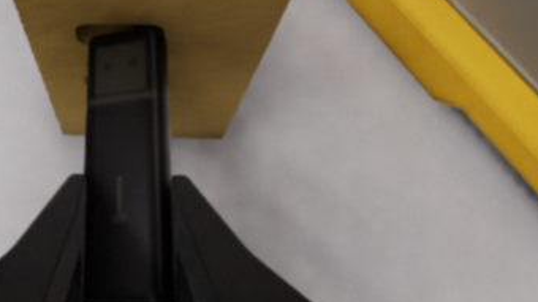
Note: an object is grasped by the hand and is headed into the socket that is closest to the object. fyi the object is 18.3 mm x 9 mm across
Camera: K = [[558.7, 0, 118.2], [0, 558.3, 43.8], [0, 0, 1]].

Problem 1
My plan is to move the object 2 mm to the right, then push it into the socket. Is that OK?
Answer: Not yet. That move goes the wrong way. Twist the object 20 degrees clockwise, as seen from its rear end. Move the object 2 mm to the left. Then slide it straight in.
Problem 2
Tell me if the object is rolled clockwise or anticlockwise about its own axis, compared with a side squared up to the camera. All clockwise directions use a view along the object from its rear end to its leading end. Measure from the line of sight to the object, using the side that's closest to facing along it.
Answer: anticlockwise
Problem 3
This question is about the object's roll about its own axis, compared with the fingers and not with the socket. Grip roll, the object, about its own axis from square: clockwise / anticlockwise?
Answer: anticlockwise
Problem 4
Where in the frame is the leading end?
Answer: (127, 37)
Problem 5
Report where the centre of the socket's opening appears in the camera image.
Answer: (120, 35)
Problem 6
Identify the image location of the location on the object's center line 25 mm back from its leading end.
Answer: (127, 139)
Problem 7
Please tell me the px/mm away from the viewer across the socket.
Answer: 1.9
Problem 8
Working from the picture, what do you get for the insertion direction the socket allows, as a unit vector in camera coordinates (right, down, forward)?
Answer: [0.03, -0.89, 0.44]
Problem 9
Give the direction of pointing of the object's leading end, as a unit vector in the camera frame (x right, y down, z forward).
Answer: [0.01, -0.89, 0.46]
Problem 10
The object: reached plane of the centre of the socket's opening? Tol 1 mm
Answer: yes
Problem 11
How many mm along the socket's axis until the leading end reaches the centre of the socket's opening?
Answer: 0 mm
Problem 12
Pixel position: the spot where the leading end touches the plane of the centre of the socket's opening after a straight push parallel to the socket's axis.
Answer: (127, 35)
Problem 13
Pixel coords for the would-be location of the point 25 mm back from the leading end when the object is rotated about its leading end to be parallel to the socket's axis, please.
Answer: (124, 140)
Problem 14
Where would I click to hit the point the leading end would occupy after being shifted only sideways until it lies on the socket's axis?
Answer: (120, 37)
